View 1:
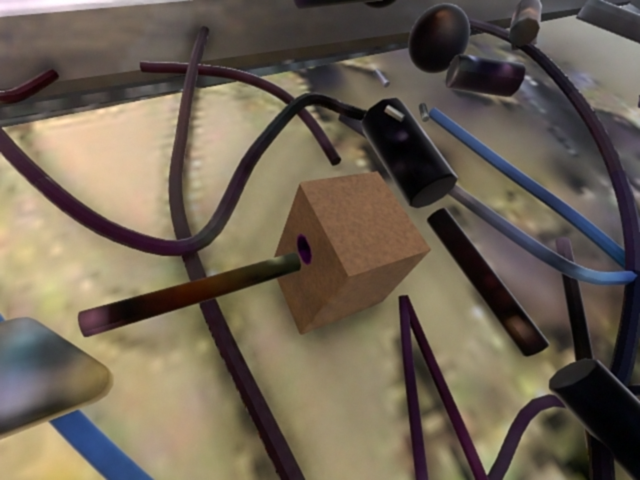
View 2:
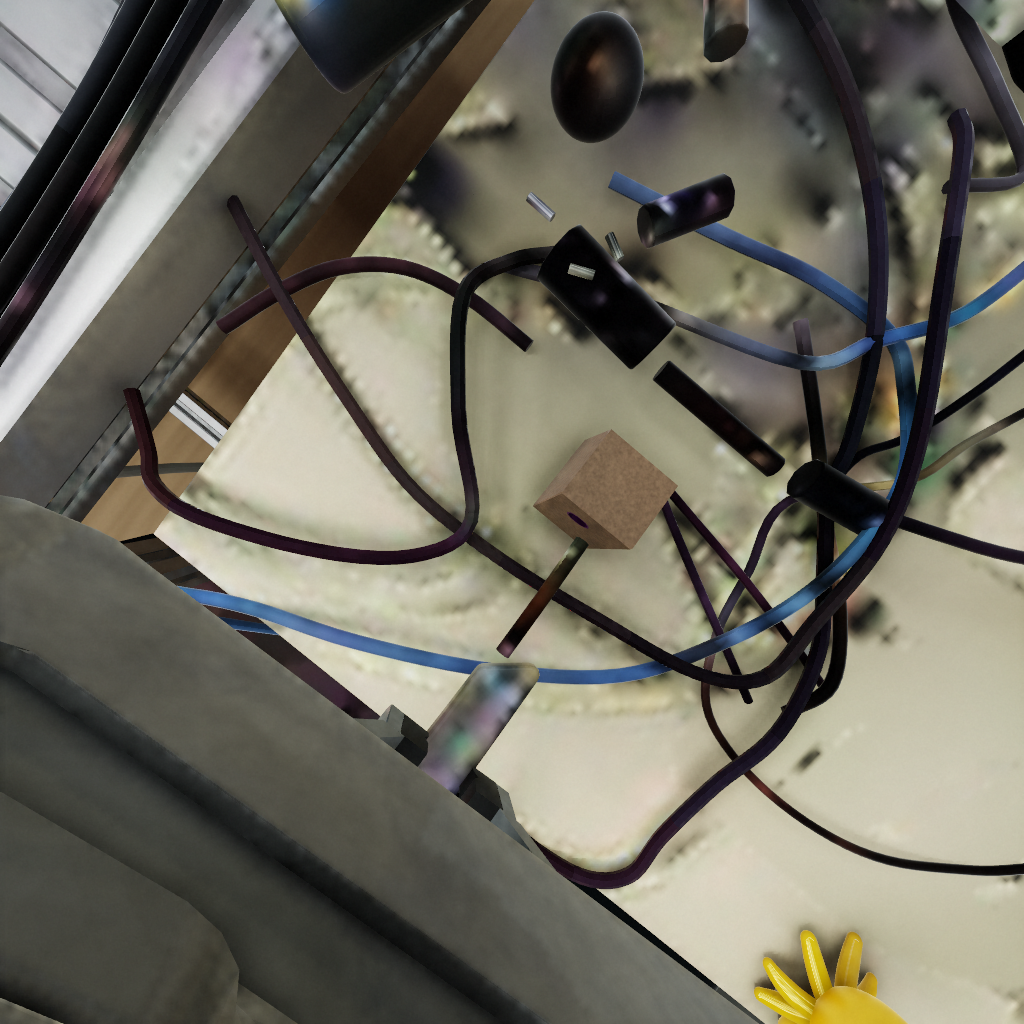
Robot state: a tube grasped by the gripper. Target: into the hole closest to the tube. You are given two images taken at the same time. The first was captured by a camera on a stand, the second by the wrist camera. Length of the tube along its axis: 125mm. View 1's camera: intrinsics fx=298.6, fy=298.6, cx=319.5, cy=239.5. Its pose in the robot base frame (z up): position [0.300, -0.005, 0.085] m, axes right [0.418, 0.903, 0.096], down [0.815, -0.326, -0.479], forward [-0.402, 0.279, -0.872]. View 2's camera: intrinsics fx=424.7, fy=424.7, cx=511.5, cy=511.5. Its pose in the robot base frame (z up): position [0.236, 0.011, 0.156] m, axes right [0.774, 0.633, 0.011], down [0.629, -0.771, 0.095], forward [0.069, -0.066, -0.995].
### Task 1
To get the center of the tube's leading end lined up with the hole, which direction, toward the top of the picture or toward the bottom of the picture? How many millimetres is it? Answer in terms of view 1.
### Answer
up, 2.7 mm
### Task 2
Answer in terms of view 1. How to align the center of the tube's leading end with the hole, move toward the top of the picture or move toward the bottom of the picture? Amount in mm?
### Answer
up, 2.7 mm
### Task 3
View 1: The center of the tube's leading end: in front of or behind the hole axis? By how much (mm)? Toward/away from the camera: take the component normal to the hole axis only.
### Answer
in front, 5.8 mm
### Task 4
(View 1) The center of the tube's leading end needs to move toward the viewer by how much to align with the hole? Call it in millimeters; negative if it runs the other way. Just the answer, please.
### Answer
-5.8
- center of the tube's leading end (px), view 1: (297, 261)
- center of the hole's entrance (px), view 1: (303, 249)
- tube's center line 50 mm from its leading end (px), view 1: (52, 327)
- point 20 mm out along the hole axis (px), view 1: (234, 267)
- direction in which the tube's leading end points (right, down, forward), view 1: [0.86, -0.21, 0.47]
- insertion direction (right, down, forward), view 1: [0.86, -0.21, 0.46]
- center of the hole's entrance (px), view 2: (577, 520)
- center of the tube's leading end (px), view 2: (582, 540)
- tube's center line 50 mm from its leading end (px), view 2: (491, 662)
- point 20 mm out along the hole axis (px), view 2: (543, 565)
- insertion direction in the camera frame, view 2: [0.61, -0.77, 0.16]
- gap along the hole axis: 5.4 mm
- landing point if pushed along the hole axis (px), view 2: (592, 528)
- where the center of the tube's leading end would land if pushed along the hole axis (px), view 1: (314, 256)
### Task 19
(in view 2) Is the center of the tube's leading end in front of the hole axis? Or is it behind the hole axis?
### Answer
in front
